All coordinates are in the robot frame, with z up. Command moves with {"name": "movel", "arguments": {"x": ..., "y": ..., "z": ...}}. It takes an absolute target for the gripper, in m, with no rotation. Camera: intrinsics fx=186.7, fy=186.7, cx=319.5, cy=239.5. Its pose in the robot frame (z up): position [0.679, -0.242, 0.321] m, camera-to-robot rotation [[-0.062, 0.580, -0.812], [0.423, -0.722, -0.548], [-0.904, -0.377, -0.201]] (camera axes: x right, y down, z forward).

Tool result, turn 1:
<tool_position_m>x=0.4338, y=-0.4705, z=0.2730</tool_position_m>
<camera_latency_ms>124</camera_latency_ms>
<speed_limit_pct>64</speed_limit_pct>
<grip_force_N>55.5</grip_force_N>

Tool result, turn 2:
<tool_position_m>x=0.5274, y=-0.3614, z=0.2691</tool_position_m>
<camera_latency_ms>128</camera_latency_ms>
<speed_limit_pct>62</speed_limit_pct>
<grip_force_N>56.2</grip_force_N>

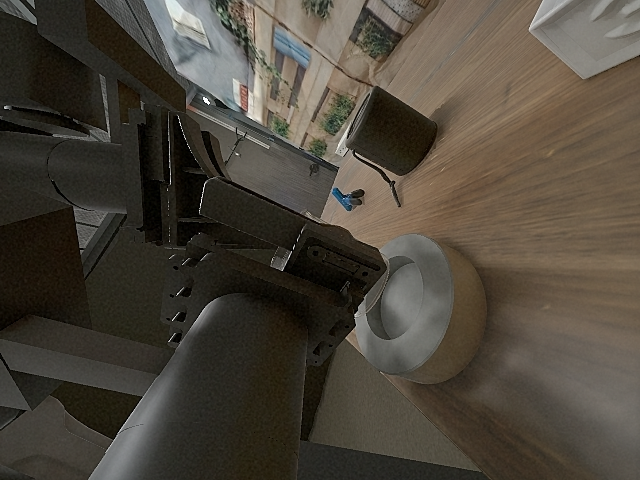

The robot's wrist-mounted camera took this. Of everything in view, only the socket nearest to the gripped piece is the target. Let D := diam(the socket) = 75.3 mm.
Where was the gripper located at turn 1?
x=0.4338, y=-0.4705, z=0.2730
